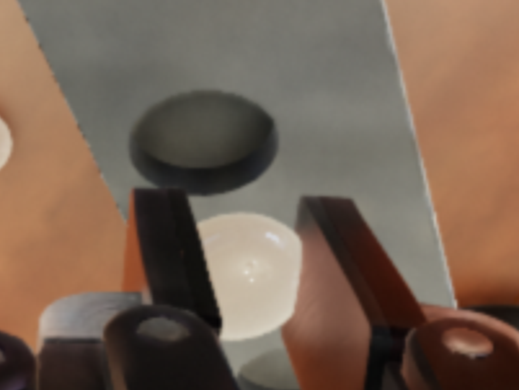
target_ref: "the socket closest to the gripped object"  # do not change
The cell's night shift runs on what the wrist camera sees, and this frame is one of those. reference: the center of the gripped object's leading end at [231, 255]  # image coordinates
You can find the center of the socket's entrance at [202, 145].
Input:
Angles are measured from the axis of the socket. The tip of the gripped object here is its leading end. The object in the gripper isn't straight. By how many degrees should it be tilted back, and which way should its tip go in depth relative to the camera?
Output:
6°, tip toward the camera
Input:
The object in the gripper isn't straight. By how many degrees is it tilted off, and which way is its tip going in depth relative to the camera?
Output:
6°, tip away from the camera
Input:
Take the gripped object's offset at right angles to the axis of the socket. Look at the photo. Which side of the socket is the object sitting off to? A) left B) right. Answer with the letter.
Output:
B
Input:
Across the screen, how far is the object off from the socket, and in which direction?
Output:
3.3 mm to the right
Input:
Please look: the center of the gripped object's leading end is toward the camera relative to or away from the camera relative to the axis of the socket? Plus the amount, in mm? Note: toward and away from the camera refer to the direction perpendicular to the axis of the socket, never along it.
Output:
toward, 2.2 mm
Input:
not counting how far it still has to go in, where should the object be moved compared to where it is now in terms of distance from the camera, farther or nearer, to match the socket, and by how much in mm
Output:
farther, 2.2 mm
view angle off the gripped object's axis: 44°
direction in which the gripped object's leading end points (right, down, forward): [-0.01, -0.62, 0.79]
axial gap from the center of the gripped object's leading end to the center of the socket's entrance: 23.7 mm
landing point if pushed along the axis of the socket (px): [224, 133]
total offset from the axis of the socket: 3.9 mm
